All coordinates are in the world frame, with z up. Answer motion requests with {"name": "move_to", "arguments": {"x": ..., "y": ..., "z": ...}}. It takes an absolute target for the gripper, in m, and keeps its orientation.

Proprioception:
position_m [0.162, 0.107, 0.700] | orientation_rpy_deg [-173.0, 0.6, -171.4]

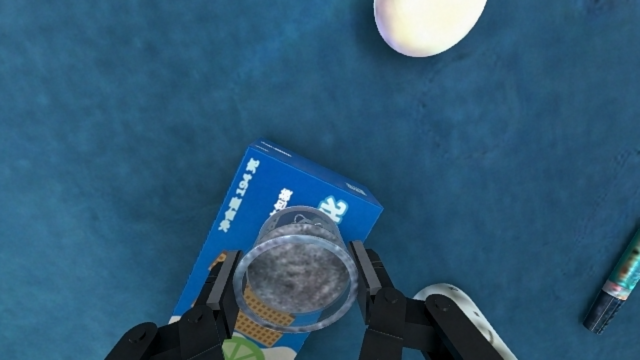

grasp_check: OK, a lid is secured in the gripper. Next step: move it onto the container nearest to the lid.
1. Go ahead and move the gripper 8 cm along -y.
{"name": "move_to", "arguments": {"x": 0.162, "y": 0.027, "z": 0.700}}
